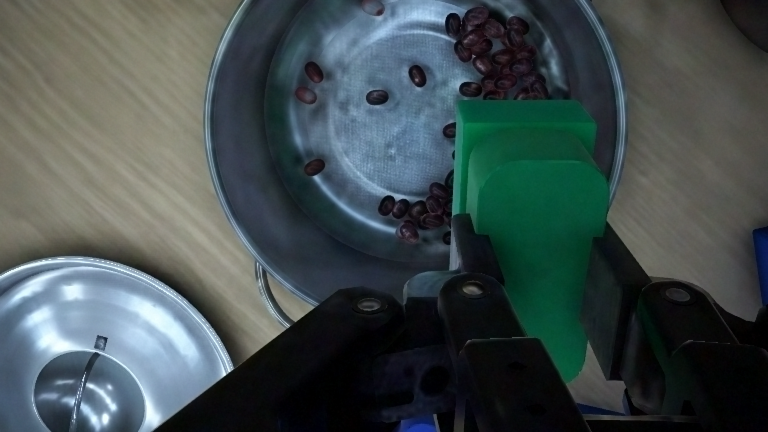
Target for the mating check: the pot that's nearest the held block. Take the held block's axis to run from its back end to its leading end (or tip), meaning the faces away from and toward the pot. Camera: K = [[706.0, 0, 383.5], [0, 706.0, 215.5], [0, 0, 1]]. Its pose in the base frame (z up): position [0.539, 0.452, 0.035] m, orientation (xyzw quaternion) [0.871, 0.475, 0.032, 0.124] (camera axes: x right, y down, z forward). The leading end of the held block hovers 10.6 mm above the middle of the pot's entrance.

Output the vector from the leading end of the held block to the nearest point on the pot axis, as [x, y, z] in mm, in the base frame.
[-30.4, -12.6, 0.0]
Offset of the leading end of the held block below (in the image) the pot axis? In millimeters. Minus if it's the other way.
18.6
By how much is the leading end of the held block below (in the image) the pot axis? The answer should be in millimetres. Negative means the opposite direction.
18.6
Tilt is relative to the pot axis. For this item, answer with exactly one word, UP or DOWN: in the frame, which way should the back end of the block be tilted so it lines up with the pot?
UP
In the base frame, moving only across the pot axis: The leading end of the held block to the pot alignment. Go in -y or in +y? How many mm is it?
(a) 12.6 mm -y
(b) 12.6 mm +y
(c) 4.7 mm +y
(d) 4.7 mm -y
a
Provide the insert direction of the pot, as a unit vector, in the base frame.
[0.00, 0.00, -1.00]
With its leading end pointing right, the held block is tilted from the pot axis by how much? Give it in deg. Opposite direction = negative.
-3
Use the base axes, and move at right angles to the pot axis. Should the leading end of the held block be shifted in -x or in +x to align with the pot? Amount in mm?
-x, 30.4 mm
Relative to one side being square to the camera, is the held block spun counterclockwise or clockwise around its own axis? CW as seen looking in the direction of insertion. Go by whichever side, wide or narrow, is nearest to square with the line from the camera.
Clockwise
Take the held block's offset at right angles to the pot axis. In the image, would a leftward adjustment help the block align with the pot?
Yes
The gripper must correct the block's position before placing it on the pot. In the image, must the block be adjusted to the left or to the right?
To the left
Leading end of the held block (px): [509, 210]
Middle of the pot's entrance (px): [411, 137]
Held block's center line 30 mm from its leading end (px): [527, 265]
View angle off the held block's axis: 27 degrees
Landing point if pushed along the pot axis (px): [505, 202]
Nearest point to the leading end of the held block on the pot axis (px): [410, 142]
